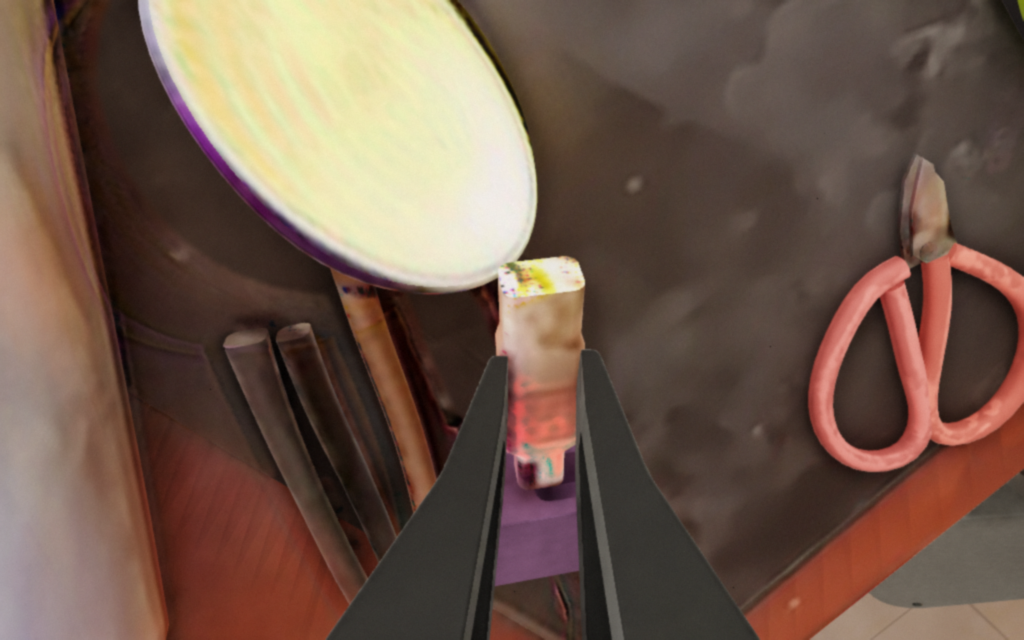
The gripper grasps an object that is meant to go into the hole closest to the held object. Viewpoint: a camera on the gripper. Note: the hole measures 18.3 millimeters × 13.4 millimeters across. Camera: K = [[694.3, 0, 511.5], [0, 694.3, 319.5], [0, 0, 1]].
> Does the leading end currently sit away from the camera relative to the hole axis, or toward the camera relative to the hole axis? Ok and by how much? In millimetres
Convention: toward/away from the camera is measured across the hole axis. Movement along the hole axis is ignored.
Toward, 4.3 mm
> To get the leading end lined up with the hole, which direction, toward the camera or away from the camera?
Away
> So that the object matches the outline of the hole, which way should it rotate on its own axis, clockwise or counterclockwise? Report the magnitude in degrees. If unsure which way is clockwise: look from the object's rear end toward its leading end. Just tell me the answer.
Counterclockwise, 2 degrees
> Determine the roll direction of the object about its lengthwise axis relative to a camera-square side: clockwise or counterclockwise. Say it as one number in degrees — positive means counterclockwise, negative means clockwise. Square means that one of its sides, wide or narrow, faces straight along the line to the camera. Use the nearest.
10
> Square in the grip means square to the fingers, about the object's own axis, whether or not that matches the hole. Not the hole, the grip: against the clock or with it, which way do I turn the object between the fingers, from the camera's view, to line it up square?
with
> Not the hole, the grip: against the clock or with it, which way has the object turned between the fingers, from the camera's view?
against
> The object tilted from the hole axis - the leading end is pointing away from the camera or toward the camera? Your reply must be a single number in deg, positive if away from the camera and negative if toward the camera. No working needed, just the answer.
0
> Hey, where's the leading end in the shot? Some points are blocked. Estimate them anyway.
x=538, y=470
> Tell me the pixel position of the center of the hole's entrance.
x=568, y=474
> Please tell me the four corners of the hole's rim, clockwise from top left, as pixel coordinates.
x=527, y=459, x=596, y=448, x=611, y=490, x=537, y=503
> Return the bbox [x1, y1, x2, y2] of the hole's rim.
[527, 448, 611, 503]
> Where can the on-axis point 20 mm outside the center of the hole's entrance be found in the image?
x=570, y=422
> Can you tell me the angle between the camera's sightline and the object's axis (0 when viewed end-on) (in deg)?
36 degrees
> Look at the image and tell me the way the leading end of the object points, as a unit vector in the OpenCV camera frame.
[0.03, 0.75, 0.66]
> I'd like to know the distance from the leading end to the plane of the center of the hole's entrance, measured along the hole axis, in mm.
7.2 mm
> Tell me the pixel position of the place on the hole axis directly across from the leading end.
x=568, y=456
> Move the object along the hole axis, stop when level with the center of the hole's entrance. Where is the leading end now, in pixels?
x=538, y=488
